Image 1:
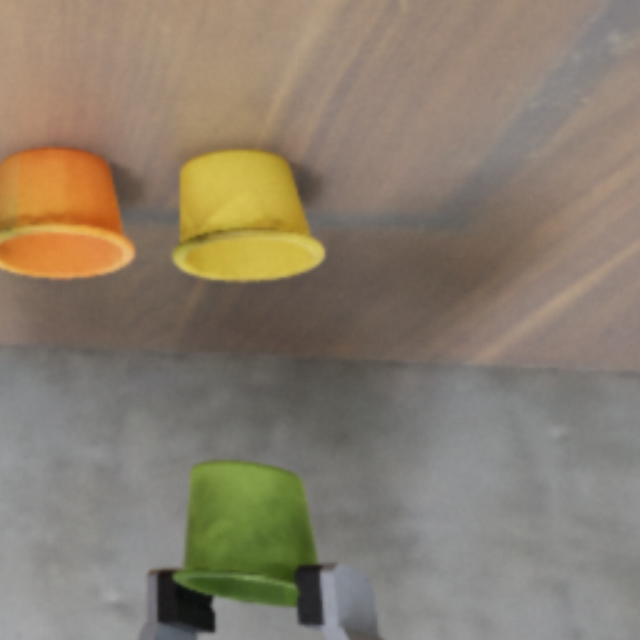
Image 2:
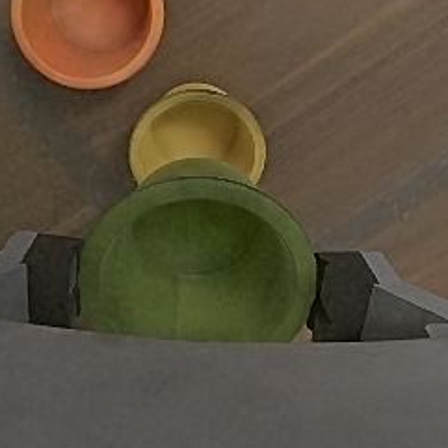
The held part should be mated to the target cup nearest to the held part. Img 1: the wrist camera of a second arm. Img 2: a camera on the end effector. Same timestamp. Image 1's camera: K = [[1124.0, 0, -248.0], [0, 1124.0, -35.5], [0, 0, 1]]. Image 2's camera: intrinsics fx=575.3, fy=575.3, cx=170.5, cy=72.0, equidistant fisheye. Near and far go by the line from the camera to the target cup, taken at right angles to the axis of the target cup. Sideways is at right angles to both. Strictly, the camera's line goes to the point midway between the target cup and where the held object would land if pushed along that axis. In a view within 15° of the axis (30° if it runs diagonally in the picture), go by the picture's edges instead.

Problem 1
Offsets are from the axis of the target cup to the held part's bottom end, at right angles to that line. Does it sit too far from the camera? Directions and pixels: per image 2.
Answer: No.

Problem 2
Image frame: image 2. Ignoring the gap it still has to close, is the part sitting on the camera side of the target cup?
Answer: Yes

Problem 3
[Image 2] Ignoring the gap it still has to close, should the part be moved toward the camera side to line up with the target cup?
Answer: No

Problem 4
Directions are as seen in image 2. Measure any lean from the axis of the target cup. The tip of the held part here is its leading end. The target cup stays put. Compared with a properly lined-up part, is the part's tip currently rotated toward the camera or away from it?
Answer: The tip is rotated 5.5° away from the camera.

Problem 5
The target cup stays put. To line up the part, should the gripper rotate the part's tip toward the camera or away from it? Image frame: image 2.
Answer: Rotate the tip 5.5° toward the camera.
